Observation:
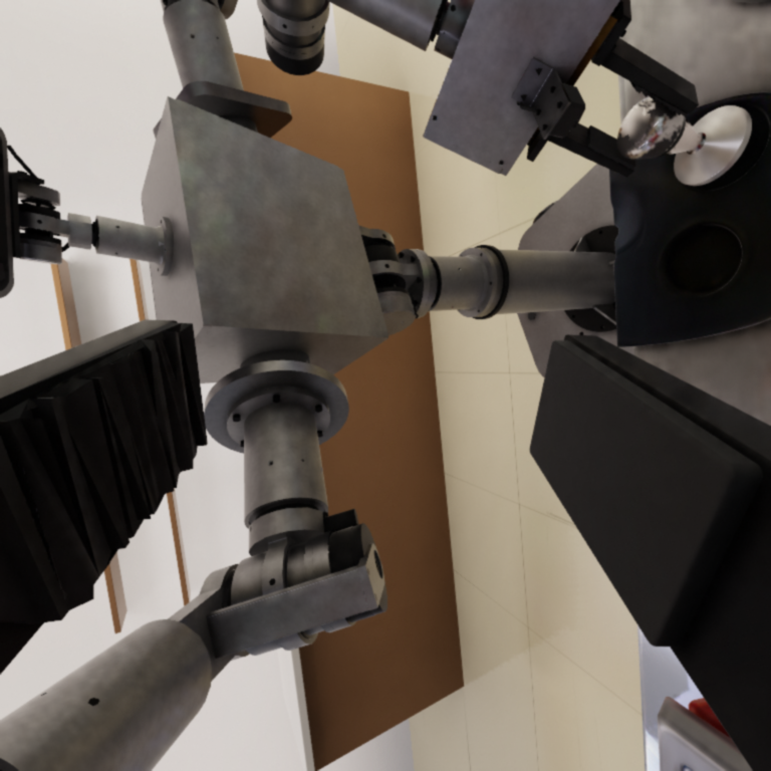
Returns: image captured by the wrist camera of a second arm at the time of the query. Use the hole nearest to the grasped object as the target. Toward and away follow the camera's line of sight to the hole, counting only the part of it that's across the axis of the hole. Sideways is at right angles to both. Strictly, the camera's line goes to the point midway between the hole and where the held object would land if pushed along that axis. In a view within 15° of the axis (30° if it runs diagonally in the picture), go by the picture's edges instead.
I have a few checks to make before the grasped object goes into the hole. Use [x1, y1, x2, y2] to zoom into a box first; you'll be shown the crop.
[541, 20, 771, 250]
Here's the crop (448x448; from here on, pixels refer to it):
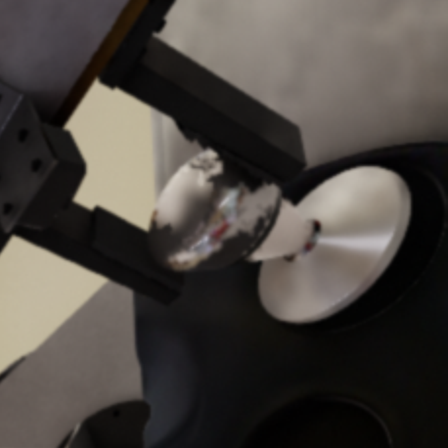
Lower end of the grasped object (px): (333, 249)
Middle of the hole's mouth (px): (344, 251)
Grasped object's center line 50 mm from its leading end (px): (245, 224)
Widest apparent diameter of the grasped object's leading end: 185 px
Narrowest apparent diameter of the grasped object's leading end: 102 px
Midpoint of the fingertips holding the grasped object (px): (227, 221)
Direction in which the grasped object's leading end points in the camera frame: [0.96, 0.04, 0.27]
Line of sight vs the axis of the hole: 28 deg
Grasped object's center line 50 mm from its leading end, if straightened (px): (267, 233)
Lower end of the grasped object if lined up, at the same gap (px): (333, 248)

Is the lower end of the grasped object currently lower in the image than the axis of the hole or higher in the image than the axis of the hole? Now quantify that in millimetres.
Lower, 0.4 mm

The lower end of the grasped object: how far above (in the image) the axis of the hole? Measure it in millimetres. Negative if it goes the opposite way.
-0.4

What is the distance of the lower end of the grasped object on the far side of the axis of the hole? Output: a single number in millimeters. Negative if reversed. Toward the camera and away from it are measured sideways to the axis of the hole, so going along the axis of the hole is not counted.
0.0

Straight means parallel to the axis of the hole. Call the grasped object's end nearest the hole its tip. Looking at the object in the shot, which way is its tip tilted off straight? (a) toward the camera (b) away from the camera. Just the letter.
a
